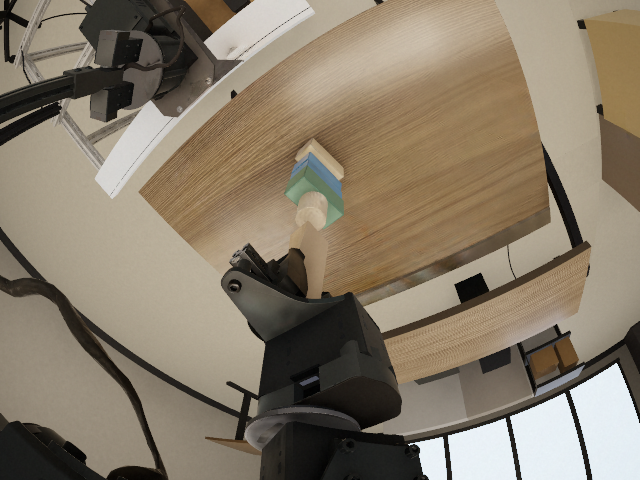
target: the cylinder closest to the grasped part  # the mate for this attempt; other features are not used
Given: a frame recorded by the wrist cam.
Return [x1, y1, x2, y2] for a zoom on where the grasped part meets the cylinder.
[230, 200, 360, 330]
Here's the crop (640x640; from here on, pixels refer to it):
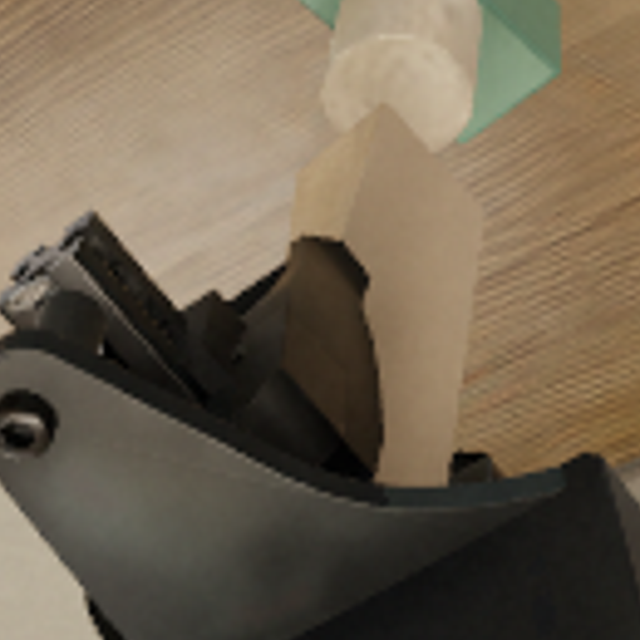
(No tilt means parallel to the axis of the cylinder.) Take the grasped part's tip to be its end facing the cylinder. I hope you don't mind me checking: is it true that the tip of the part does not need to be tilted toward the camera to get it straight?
No
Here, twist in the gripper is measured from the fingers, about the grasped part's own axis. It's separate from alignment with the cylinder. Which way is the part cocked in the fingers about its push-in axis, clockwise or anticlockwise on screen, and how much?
anticlockwise, 6°
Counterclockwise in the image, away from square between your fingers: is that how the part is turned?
Yes
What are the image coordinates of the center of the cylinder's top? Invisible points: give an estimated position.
(397, 100)
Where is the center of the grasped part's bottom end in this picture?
(395, 186)
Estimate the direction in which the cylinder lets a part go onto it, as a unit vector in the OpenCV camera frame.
[0.06, -0.62, 0.79]
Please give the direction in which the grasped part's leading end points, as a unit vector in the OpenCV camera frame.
[0.02, -0.43, 0.90]
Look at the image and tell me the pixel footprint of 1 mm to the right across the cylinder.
5.2
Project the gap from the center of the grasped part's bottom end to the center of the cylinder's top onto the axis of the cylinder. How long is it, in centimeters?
2.68 cm
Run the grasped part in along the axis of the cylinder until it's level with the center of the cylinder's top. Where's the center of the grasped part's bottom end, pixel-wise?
(408, 101)
